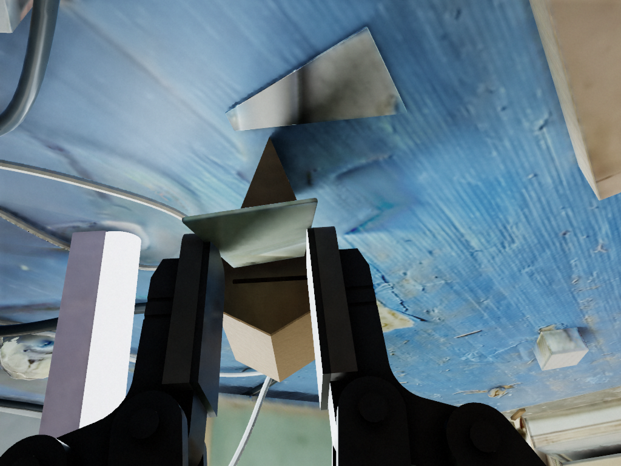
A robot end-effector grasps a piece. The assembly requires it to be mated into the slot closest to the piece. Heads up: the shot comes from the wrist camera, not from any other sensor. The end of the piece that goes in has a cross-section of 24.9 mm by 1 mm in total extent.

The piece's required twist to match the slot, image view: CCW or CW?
CW
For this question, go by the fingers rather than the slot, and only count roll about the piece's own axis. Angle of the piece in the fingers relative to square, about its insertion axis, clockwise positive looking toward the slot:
-6°
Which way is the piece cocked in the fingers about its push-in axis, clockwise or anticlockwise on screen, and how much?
anticlockwise, 6°
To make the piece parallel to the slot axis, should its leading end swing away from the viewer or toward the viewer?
toward
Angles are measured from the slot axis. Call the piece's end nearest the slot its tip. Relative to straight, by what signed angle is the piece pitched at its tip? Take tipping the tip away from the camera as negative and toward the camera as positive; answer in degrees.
-26°
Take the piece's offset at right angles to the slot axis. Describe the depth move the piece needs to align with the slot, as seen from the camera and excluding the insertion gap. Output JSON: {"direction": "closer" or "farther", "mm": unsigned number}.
{"direction": "closer", "mm": 4.2}
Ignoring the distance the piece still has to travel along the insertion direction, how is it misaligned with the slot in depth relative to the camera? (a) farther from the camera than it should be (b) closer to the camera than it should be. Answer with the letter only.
a
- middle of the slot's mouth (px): (270, 279)
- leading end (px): (268, 260)
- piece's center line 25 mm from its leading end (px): (264, 248)
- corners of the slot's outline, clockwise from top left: (232, 279), (307, 275), (307, 279), (232, 283)
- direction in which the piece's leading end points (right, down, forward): [-0.04, 0.20, 0.98]
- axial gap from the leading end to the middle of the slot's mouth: 5.2 mm
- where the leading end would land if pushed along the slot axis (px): (270, 269)
